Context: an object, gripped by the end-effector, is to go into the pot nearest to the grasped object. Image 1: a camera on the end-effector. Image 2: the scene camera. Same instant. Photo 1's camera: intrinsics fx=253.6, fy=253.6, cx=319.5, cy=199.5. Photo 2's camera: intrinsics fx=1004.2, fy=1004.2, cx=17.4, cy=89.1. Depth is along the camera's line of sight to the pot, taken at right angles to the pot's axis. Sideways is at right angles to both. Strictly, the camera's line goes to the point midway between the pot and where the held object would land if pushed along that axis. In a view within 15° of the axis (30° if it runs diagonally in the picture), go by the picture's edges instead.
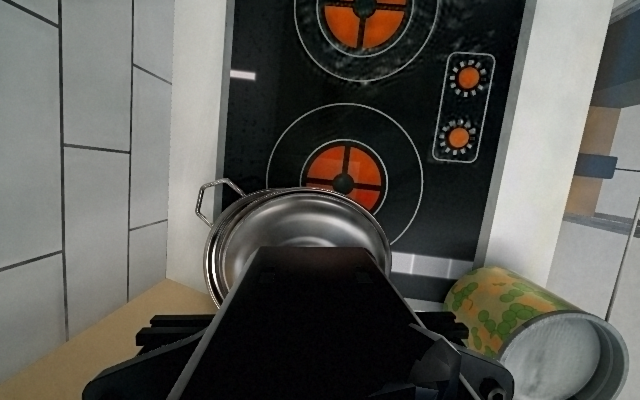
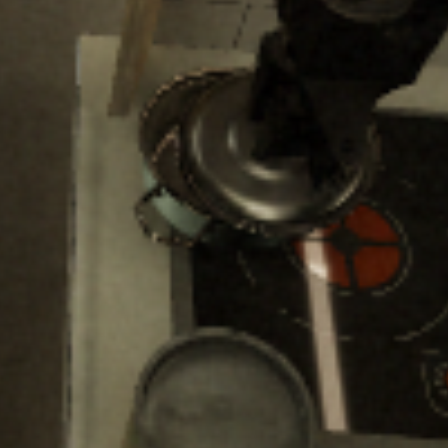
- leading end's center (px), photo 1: (306, 268)
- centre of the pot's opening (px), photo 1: (281, 270)
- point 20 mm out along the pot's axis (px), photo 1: (273, 285)
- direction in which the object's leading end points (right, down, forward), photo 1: [-0.05, -0.33, 0.94]
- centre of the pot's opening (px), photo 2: (241, 141)
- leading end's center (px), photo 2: (275, 146)
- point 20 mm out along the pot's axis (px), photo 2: (250, 114)
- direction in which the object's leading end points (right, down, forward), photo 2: [0.16, 0.56, 0.81]
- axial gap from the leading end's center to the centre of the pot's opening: 17.2 mm
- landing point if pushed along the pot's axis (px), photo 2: (266, 169)
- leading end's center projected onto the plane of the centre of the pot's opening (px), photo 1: (310, 257)
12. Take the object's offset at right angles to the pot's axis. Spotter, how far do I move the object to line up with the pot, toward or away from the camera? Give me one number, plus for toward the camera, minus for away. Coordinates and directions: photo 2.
-11.6 mm
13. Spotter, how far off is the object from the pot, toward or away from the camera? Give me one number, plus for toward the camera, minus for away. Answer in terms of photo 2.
+11.6 mm
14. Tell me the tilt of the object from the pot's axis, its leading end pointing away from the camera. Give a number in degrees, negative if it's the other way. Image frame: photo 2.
12
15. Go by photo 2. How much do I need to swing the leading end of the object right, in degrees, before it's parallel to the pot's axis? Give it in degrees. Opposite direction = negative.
-8
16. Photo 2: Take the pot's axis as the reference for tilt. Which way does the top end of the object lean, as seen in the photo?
Left
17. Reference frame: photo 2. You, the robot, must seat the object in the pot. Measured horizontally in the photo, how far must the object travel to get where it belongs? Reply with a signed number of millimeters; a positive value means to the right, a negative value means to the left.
-15.3 mm
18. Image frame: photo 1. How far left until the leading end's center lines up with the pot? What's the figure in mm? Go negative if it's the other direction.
12.2
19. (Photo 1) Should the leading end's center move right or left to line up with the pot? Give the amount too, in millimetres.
12.2 mm left
